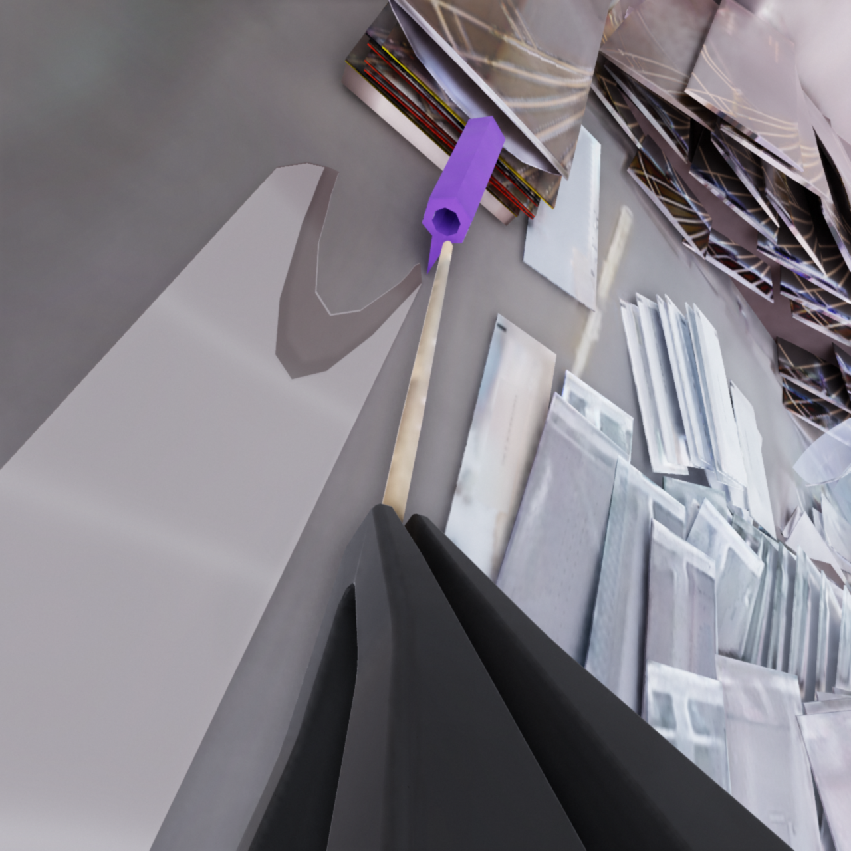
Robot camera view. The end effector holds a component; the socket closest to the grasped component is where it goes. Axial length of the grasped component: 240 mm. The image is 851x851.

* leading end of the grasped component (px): (448, 243)
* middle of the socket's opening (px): (446, 222)
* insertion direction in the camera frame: [0.31, -0.86, 0.40]
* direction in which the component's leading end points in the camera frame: [0.17, -0.90, 0.41]
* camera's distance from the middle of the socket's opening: 12.2 cm
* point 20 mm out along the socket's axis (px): (425, 268)
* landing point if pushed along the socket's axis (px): (450, 237)
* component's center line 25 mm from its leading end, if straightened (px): (422, 303)
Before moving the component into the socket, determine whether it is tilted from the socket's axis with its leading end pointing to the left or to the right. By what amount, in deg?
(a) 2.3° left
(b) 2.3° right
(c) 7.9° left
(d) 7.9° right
c
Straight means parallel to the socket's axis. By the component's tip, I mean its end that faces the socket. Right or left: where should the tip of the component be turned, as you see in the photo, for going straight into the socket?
right
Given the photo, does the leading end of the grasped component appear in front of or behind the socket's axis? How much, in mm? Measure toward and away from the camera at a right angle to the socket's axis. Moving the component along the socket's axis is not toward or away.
3.9 mm behind
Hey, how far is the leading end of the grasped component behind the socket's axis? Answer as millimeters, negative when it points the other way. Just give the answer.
3.9
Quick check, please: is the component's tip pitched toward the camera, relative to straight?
No
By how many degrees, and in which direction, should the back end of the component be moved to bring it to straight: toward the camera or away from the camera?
2.7°, away from the camera
